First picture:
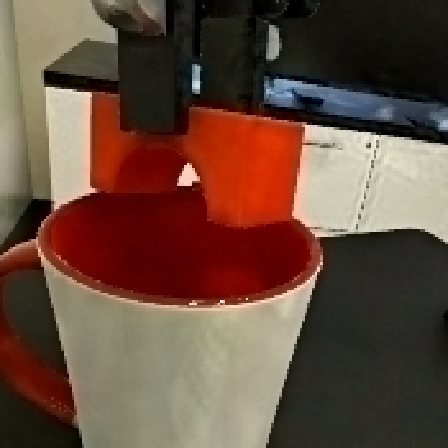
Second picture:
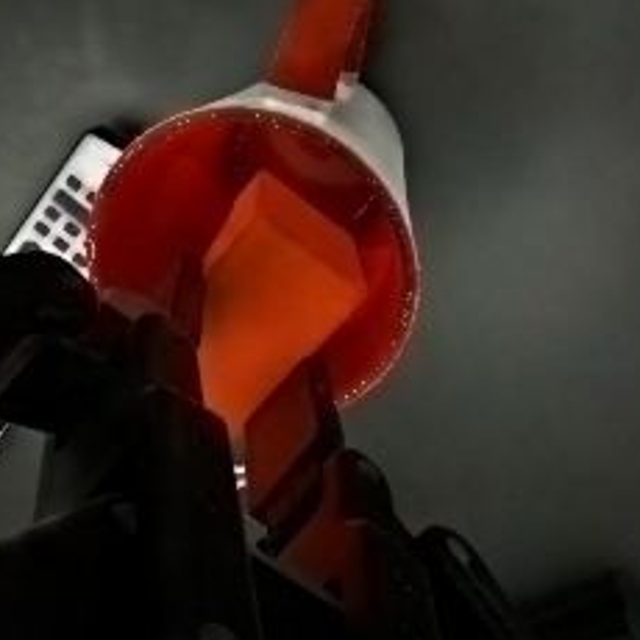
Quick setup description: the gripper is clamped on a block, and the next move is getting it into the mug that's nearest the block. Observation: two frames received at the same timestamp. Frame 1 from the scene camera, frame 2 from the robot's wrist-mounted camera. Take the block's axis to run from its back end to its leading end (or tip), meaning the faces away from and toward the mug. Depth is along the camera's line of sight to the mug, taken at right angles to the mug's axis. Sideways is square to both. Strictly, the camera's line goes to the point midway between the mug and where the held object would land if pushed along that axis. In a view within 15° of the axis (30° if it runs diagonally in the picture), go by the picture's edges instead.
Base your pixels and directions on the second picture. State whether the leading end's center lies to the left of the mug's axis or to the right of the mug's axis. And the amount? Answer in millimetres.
0 mm
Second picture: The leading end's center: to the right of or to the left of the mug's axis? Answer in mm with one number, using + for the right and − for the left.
0
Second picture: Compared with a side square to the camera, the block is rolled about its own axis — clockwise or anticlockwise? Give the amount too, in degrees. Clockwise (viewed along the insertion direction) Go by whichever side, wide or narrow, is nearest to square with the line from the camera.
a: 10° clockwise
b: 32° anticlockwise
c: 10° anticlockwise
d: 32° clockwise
d
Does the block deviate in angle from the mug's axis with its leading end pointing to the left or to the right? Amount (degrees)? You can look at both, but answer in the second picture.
11° left
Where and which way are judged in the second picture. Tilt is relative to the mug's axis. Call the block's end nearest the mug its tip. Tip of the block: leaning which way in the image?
Left
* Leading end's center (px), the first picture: (189, 205)
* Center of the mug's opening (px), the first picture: (188, 231)
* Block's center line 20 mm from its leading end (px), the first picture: (194, 141)
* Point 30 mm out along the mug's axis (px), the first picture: (193, 141)
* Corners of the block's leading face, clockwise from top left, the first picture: (87, 188), (155, 186), (293, 221), (237, 230)
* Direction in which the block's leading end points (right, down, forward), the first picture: [-0.14, 0.94, 0.32]
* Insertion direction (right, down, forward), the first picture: [-0.16, 0.84, 0.51]
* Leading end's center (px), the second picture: (232, 290)
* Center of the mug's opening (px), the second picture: (243, 274)
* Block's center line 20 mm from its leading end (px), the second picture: (227, 332)
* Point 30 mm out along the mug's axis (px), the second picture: (210, 331)
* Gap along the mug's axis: 10 mm
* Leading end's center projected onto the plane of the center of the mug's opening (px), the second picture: (241, 274)
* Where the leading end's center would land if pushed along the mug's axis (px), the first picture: (188, 232)
